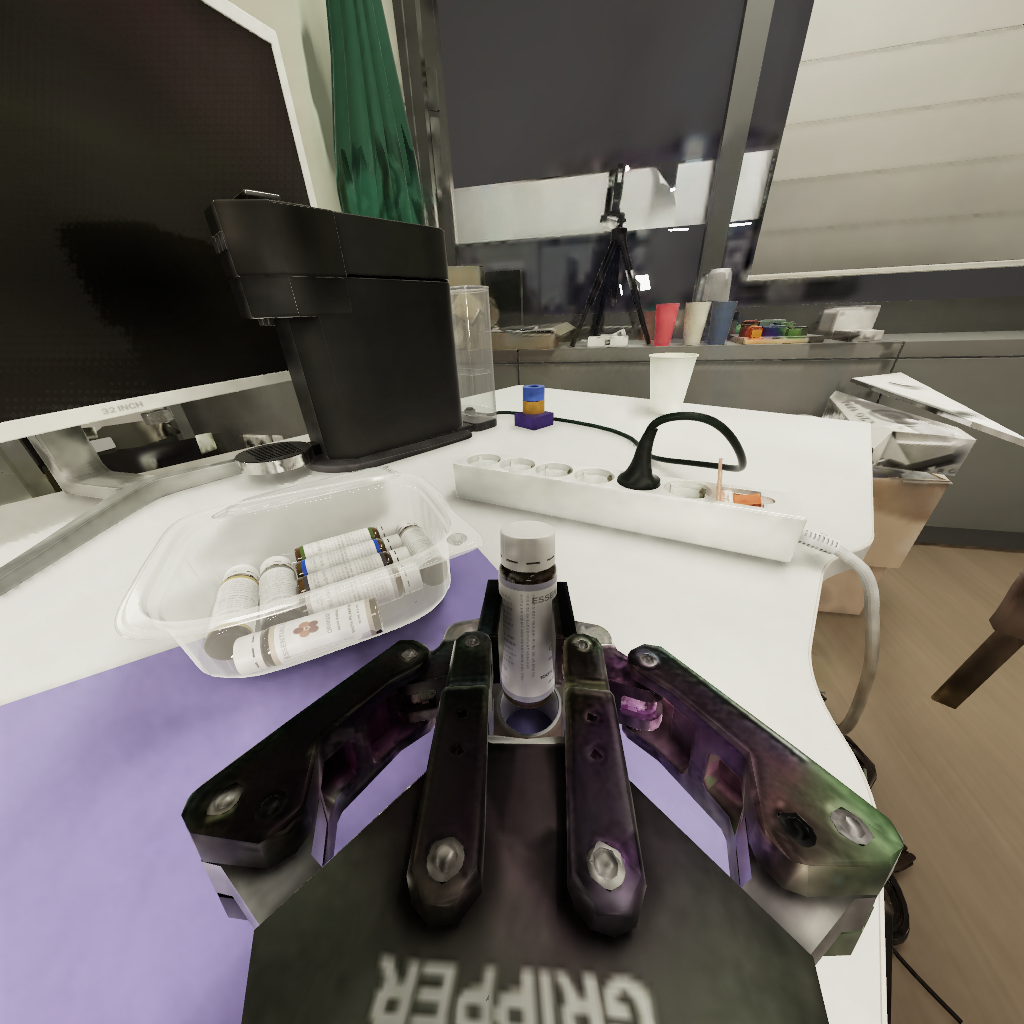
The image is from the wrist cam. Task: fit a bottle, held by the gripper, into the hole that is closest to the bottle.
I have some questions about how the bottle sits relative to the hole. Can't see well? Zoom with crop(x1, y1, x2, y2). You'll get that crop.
crop(390, 460, 690, 760)
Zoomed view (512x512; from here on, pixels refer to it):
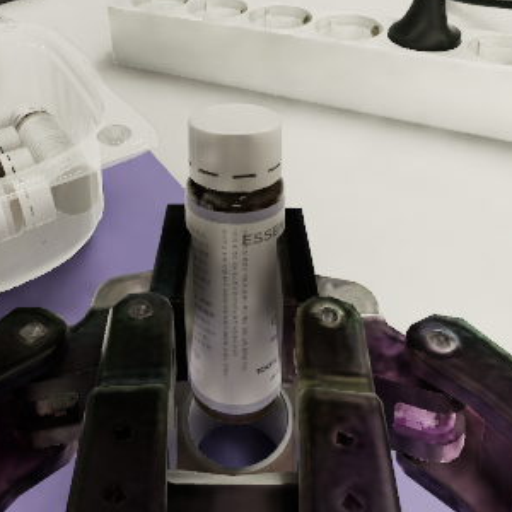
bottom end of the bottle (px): x=235, y=390
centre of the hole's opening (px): x=238, y=415
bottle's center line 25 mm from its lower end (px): x=235, y=310
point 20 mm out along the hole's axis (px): x=237, y=366
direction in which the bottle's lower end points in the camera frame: [0.02, 0.95, 0.30]
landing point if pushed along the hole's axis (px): x=235, y=409
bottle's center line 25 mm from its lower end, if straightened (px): x=234, y=324
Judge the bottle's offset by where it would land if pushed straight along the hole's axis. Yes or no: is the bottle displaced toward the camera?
No
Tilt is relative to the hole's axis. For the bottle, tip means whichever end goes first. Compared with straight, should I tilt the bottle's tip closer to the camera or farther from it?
Farther from the camera.
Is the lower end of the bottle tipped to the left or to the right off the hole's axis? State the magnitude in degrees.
1 deg left
